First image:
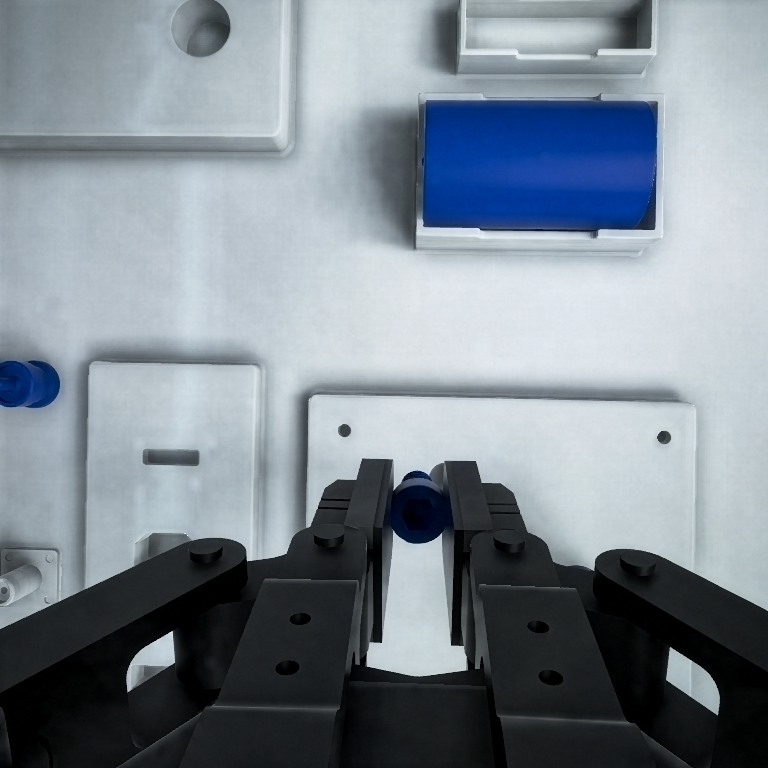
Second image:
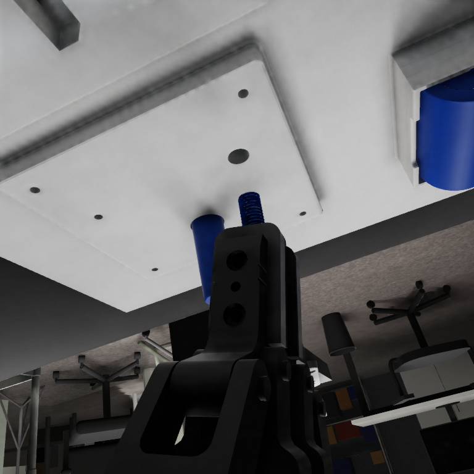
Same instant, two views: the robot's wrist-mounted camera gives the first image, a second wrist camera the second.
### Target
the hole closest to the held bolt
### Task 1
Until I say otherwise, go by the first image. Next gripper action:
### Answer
Swing the held bolt's rear end 4° up in the image, pivoting on its leading end. Shift the held bolt 8 mm right and 1 mm down in the image. Then slide it straight in.
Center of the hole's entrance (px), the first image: (444, 478)
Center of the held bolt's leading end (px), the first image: (416, 486)
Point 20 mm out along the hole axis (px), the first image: (447, 488)
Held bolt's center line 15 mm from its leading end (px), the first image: (417, 500)
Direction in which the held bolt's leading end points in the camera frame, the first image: [0.04, -0.07, 1.00]
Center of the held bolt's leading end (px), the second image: (248, 197)
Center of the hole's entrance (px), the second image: (238, 156)
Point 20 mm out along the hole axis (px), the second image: (248, 195)
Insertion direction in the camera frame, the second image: [-0.20, -0.84, 0.50]
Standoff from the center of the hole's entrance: 27 mm
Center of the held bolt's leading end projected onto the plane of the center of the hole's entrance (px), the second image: (234, 144)
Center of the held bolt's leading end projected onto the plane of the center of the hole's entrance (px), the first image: (416, 473)

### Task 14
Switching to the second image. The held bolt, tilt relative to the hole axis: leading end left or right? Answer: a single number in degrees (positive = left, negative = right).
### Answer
-4

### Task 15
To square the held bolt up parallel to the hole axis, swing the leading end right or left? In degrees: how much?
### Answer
Left, 4°

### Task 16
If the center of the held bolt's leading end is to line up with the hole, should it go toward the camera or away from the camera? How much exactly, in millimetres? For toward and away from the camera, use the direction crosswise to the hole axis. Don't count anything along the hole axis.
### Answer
Away, 8 mm

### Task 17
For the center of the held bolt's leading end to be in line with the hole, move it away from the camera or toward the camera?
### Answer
Away
